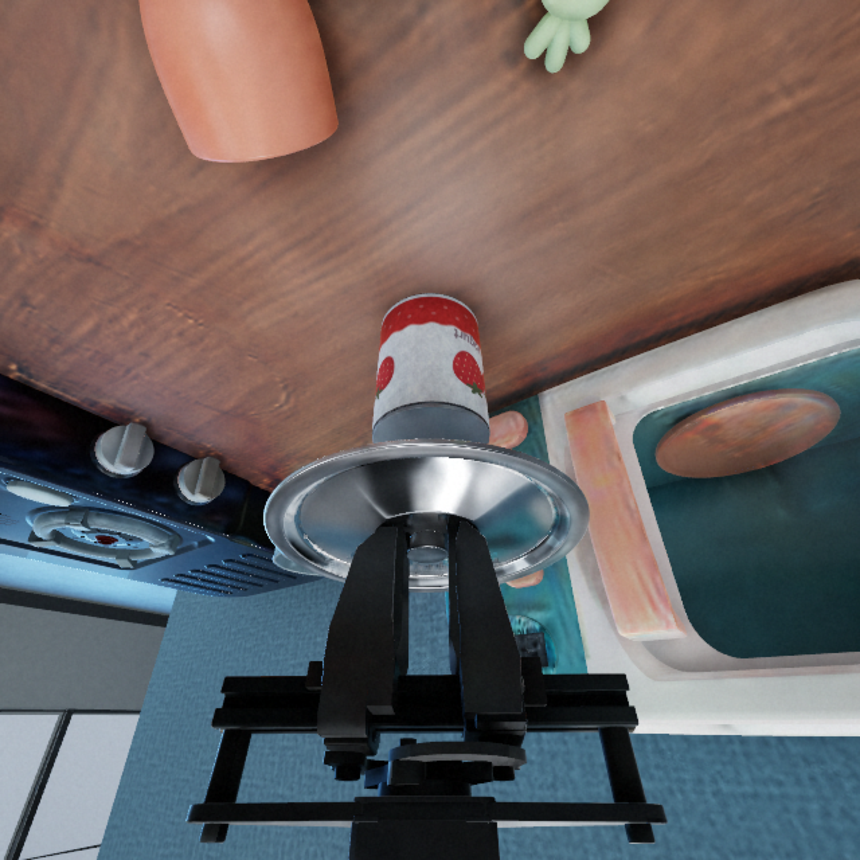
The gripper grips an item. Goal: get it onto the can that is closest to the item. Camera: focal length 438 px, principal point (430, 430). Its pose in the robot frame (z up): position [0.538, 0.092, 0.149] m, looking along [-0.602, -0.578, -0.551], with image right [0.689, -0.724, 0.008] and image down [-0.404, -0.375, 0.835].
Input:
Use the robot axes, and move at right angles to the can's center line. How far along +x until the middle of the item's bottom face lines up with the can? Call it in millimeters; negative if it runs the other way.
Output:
-4
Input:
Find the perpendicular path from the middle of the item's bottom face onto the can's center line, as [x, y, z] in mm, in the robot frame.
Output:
[-4.0, -6.0, 0.0]
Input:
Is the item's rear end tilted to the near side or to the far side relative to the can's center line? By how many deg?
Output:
6° to the near side
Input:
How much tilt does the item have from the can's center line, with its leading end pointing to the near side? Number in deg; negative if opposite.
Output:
-6
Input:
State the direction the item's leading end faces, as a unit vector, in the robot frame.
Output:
[-0.08, -0.07, -0.99]
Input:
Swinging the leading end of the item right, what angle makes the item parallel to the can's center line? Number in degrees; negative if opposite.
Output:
0
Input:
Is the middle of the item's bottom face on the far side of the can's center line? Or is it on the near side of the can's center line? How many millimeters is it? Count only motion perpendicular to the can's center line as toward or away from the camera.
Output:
7 mm to the near side
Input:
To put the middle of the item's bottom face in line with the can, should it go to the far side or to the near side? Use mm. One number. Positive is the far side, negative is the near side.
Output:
7
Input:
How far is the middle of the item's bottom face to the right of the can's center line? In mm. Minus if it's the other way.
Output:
-2
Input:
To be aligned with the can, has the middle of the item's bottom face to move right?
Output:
yes
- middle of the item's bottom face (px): (427, 527)
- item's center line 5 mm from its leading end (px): (427, 541)
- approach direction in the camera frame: [-0.01, -0.83, 0.55]
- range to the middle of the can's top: 16.7 cm
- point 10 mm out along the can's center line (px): (431, 465)
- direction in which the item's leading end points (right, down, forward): [-0.01, -0.77, 0.63]
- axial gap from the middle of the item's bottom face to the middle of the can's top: 36 mm
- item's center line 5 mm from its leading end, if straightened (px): (427, 542)
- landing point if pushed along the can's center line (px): (426, 432)
